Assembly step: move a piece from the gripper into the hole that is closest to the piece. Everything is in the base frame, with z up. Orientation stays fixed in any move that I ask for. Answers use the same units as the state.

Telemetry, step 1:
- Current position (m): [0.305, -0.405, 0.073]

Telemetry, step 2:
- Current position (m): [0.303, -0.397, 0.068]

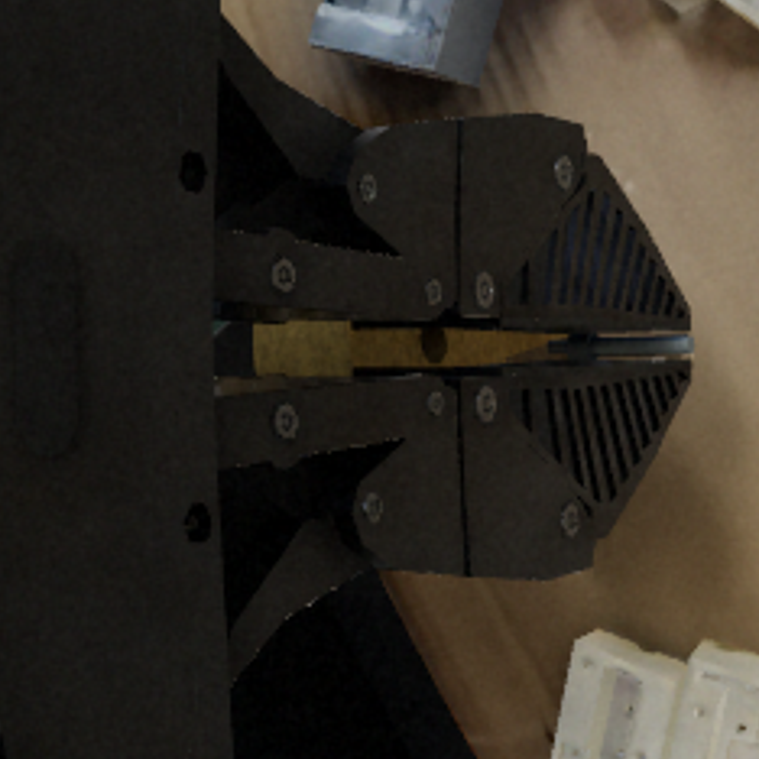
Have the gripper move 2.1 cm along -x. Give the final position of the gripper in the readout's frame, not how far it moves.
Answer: [0.282, -0.397, 0.068]
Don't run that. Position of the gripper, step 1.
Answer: [0.305, -0.405, 0.073]
